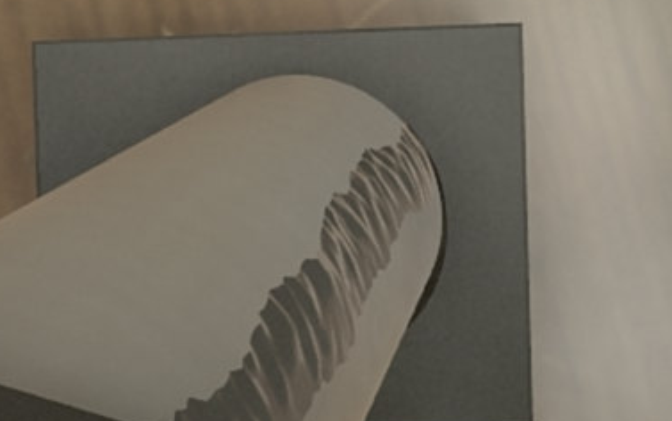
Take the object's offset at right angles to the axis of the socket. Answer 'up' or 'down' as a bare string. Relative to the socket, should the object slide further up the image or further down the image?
down
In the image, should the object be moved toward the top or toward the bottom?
Bottom
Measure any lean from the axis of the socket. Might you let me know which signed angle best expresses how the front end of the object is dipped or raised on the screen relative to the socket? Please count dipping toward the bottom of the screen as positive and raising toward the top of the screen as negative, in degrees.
-10°
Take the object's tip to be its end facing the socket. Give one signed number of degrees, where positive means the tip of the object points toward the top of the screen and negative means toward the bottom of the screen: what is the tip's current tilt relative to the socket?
10
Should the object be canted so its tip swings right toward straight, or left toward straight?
Left
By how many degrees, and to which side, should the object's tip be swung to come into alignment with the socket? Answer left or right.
9 degrees, left
